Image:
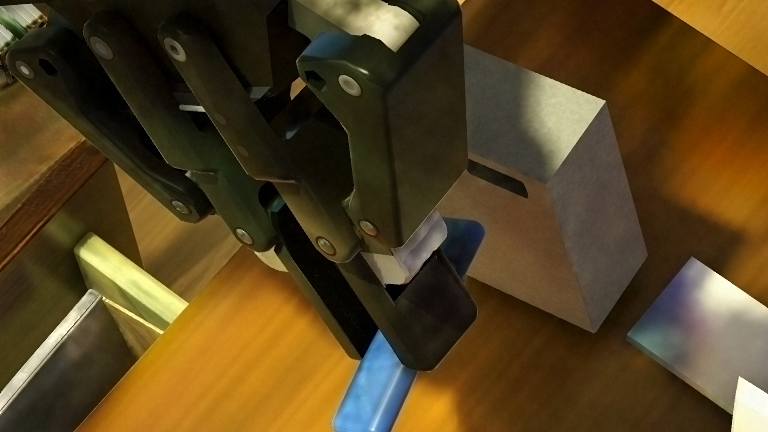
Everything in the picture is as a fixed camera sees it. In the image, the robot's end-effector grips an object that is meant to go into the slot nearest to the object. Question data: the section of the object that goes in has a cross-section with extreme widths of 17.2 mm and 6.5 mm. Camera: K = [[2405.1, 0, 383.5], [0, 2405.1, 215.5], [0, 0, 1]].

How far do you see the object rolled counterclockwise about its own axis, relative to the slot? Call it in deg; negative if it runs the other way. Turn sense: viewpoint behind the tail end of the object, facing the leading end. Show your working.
Across its leading end, its midline runs from [454, 214] to [469, 226]
Matched to the slot, that would run from [458, 215] to [465, 225]
So it's rolled about 27° counterclockwise
Answer: 27
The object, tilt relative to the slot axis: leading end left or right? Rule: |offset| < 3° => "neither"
left
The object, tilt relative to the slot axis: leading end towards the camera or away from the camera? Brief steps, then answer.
If it were straight, the object would be seen about 68° from end-on
It's seen about 74° from end-on
Its tail end leans 74 - 68 = 6° away from the camera, so its leading end points towards the camera
Answer: towards
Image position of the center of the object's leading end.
[461, 220]
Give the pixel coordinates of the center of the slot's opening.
[495, 177]
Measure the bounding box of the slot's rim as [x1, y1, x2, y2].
[460, 154, 530, 200]
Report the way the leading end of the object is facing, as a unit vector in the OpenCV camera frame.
[0.44, -0.86, 0.26]
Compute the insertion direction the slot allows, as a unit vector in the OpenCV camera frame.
[0.56, -0.75, 0.35]
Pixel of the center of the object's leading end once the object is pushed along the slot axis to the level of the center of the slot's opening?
[493, 176]
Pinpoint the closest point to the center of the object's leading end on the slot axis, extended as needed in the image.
[463, 221]
